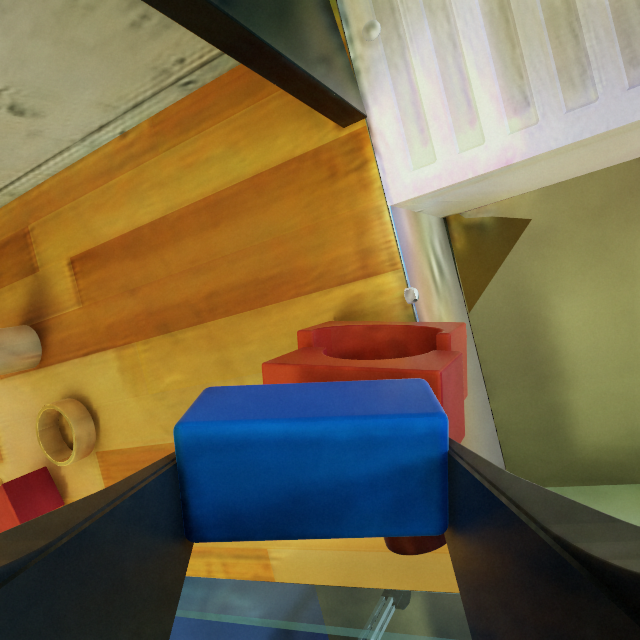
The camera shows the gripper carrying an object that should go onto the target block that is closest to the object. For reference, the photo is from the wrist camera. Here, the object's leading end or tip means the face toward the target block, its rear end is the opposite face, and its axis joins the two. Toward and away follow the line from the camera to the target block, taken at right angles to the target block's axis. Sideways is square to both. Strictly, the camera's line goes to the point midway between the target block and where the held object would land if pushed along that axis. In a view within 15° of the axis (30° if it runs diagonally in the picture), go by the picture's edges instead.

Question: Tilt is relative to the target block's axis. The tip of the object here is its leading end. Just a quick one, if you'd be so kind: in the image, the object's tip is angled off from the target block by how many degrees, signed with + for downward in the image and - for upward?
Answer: -18.4°
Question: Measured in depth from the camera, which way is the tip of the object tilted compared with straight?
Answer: Away from the camera
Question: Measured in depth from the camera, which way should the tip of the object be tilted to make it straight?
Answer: Toward the camera
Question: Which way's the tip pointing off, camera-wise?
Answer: Away from the camera.
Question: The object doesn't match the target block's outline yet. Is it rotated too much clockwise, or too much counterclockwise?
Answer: It's rotated too much clockwise.
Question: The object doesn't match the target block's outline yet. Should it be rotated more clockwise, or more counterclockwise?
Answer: It should be rotated more counterclockwise.
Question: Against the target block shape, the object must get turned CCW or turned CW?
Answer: CCW
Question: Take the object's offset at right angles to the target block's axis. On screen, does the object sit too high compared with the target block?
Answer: Yes
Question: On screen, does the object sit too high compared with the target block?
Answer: Yes
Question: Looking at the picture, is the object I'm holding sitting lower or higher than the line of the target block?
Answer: higher
